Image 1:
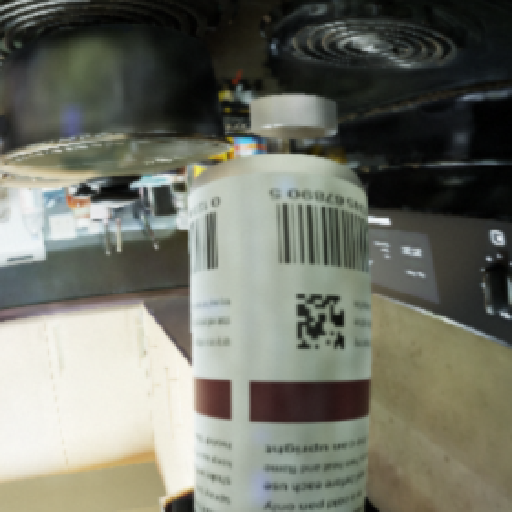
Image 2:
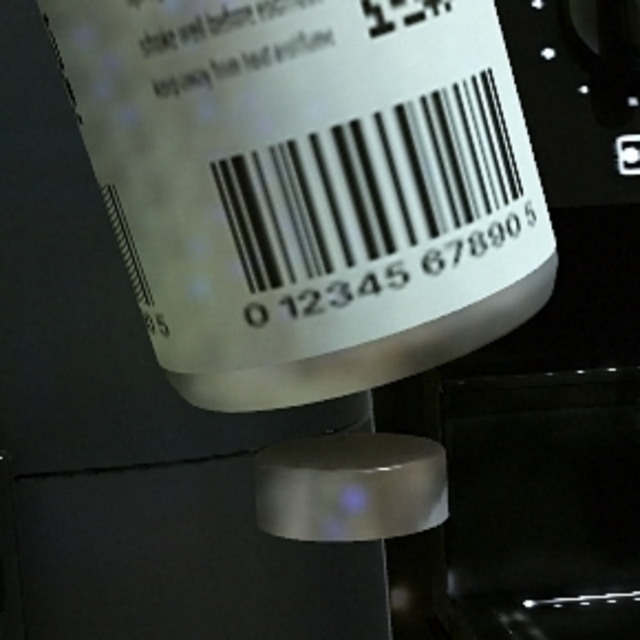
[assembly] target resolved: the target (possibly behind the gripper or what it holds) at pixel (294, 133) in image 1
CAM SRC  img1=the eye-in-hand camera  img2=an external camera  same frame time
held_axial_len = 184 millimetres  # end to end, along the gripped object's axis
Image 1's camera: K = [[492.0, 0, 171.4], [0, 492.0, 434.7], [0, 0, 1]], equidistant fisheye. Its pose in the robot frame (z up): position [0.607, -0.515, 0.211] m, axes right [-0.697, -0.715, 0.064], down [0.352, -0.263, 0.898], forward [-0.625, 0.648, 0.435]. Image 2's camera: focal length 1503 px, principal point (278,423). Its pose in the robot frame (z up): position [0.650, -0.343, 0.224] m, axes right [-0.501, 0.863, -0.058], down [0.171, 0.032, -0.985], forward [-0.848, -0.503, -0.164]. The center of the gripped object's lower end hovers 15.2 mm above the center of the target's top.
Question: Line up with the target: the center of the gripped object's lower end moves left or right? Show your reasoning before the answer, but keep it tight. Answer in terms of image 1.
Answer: Leading end at (276,181), target at (294,133)
Gap along the axis ≈ 15.2 mm
Pushed straight on, it lands at (274,133)
Its miss has a component of 20.6 px left
Scale that way ≈ 3.35 px/mm
Offset = 20.6 / 3.35 = 6.1 mm
Final answer: right

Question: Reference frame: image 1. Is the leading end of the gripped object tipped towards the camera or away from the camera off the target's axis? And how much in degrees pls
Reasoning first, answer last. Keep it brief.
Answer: If it were straight, the gripped object would be seen about 87° from end-on
It's seen about 72° from end-on
Its back end leans 87 - 72 = 15° towards the camera, so its leading end points away from the camera
Final answer: 15° away

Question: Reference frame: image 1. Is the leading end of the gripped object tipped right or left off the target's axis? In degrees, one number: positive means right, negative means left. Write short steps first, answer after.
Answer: Leading end at (276,181)
50 mm back along its center line: (281,345)
If it were straight, that would be at (279,339)
The difference has a component of 3.3 px right
At about 3.23 px/mm, that's 3.3 / 3.23 = 1.0 mm
Its back end leans asin(1.0 / 50) = 1° that way, so its leading end points left
Final answer: -1
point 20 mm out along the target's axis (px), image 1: (297,197)
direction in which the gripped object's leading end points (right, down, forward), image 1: [-0.02, -0.98, -0.19]
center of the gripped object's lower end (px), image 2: (366,340)
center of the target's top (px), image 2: (348,448)
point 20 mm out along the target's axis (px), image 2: (341,301)
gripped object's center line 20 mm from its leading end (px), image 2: (322,193)
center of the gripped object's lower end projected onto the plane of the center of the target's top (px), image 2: (372,455)

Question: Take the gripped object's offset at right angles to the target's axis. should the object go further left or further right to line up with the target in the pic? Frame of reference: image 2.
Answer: further left

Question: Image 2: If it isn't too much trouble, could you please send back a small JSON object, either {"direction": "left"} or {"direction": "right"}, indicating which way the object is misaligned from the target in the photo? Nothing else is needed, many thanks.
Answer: {"direction": "right"}

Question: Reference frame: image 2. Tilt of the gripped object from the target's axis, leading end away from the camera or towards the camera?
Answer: away

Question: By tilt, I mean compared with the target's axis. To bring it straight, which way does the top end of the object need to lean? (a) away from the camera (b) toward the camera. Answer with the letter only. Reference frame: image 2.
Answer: a

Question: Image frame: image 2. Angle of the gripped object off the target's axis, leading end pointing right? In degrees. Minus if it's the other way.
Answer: 13

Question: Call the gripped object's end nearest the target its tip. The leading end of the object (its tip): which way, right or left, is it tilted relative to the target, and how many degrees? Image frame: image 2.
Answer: Right, 13°
